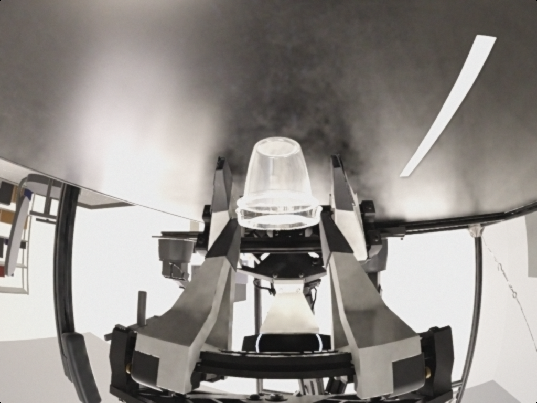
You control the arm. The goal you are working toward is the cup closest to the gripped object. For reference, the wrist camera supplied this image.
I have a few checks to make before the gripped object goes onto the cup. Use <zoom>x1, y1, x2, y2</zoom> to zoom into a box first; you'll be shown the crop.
<zoom>200, 90, 380, 270</zoom>
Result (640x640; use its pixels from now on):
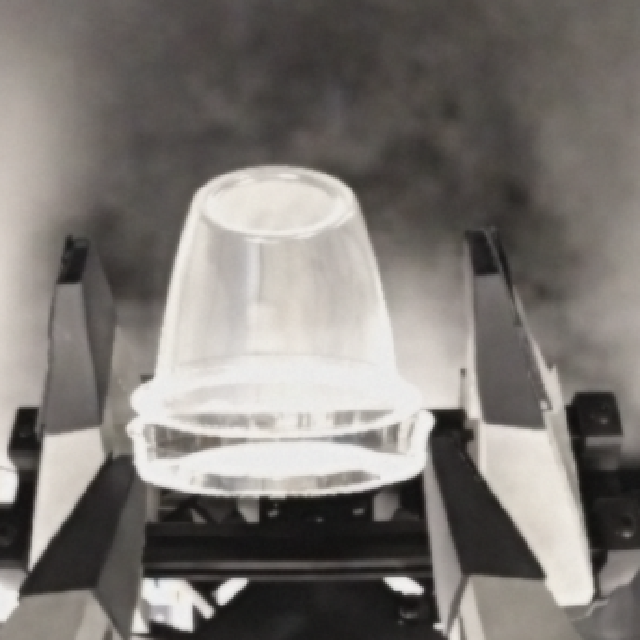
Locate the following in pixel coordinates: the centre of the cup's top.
[276, 412]
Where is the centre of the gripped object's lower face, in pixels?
[280, 430]
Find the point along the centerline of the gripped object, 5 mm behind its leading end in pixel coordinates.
[281, 462]
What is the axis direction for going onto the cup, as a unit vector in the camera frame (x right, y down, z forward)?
[0.00, -0.97, 0.23]
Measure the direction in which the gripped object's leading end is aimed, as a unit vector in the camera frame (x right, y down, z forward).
[-0.02, -0.97, 0.24]
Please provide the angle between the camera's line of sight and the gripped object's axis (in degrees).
79°
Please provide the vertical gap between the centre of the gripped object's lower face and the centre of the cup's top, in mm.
2 mm
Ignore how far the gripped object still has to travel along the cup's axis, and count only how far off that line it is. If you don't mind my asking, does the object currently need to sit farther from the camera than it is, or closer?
closer
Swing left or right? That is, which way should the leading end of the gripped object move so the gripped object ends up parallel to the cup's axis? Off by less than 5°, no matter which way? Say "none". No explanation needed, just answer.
none
